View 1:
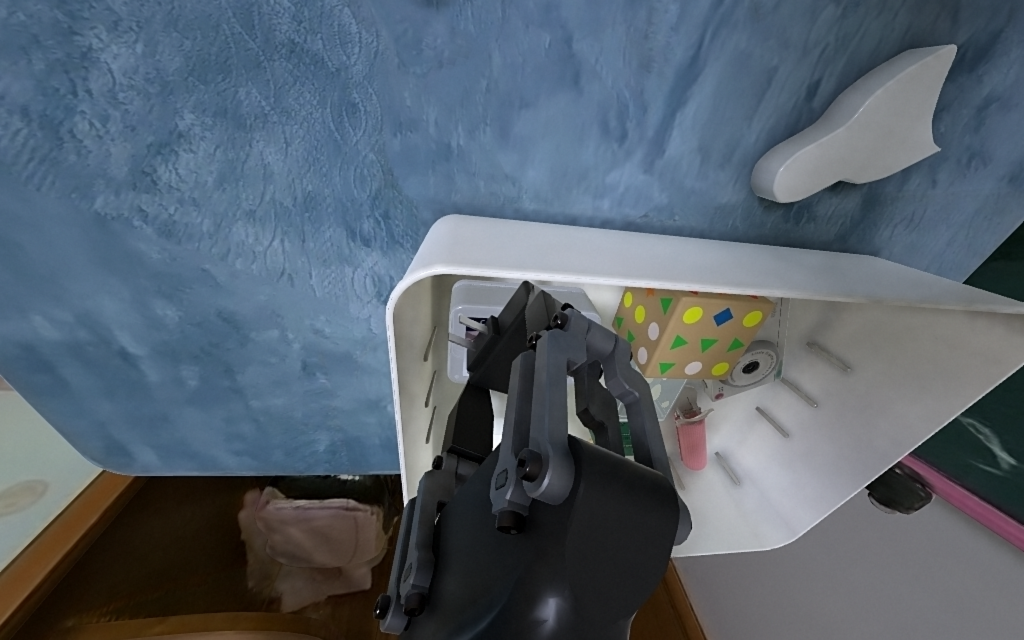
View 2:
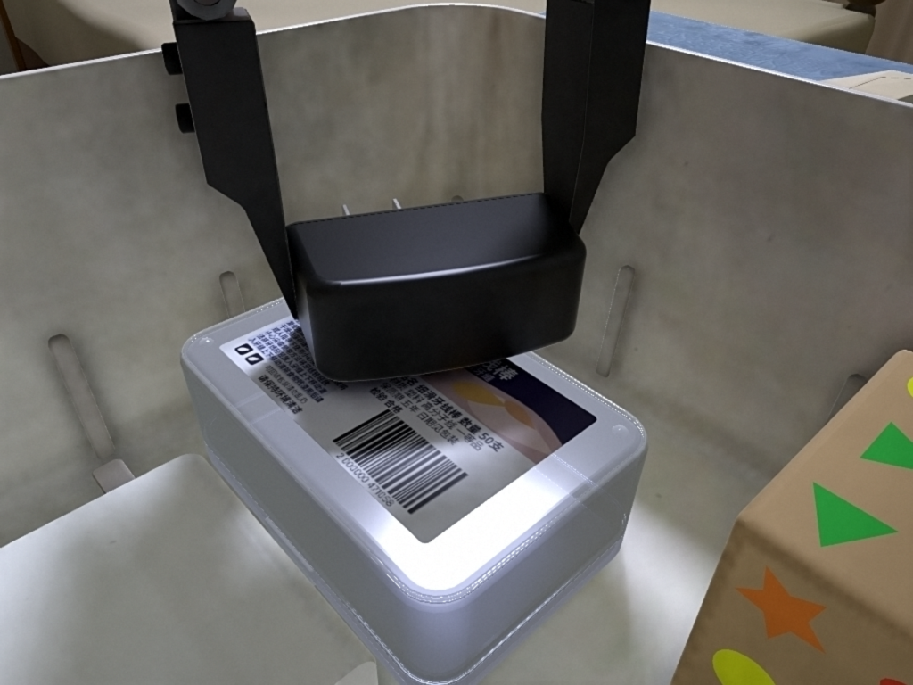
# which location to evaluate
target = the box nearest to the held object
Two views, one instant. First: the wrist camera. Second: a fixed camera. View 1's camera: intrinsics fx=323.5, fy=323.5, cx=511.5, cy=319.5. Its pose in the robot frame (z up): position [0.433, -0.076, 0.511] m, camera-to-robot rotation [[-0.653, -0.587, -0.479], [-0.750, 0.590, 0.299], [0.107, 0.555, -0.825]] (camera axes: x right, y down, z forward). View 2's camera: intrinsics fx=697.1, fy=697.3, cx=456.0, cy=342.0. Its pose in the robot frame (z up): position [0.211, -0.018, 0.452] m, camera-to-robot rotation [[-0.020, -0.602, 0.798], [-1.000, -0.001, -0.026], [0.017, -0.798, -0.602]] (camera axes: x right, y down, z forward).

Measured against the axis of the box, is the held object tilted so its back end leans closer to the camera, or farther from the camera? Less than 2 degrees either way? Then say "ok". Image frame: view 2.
ok

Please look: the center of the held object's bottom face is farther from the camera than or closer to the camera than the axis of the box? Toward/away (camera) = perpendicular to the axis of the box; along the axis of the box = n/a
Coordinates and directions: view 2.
farther

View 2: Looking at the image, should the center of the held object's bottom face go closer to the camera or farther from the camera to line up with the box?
closer

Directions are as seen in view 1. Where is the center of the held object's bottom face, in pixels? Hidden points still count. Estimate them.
(517, 330)

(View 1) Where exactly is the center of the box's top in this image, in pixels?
(522, 350)

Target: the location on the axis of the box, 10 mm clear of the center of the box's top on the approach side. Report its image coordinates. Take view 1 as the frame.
(525, 361)

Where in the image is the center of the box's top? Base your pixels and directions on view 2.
(398, 382)

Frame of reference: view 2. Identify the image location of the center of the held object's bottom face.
(439, 329)

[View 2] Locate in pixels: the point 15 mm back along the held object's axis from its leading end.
(440, 271)

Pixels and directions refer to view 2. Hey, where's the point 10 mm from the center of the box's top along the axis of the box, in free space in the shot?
(397, 344)

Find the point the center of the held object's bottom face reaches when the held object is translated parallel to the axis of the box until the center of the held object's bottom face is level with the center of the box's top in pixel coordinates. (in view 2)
(439, 337)

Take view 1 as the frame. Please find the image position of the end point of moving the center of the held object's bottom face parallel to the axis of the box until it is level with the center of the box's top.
(516, 328)
